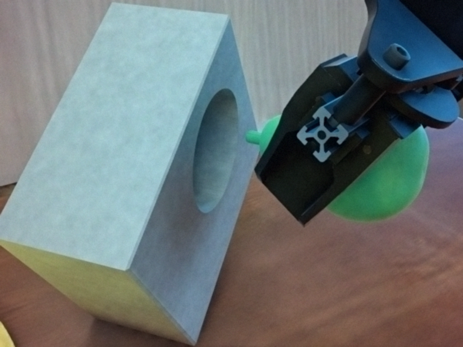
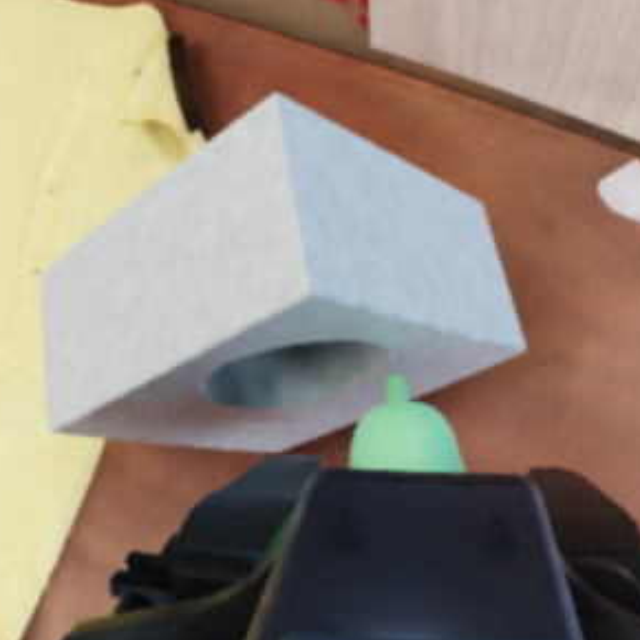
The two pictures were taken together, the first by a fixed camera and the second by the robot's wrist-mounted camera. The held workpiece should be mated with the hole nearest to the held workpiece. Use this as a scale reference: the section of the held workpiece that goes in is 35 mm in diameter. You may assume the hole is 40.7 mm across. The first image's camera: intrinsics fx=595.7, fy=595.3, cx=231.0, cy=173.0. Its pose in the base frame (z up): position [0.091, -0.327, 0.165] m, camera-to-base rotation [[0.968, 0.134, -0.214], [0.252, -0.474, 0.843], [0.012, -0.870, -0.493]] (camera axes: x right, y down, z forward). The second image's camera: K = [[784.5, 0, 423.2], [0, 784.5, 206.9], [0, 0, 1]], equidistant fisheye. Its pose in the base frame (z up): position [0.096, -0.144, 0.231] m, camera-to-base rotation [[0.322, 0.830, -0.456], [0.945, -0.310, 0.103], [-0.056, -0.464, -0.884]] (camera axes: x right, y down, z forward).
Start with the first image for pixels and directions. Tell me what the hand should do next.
Swing the held workpiece's back end 7° away from the camera, pivoting on its leading end. Shift the held workpiece 6.5 mm down in the image and 18.6 mm toward the camera. Then push it straight in.
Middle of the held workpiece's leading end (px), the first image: (247, 136)
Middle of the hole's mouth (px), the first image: (217, 150)
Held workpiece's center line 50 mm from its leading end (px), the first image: (390, 163)
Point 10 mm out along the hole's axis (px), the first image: (246, 155)
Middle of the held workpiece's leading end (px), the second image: (395, 376)
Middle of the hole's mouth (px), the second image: (298, 377)
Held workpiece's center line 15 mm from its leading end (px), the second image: (402, 446)
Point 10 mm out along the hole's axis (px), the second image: (307, 423)
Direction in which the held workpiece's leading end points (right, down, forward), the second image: [-0.11, -0.86, 0.50]
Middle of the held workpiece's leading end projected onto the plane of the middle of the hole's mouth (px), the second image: (391, 360)
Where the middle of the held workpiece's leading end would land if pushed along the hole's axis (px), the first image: (237, 134)
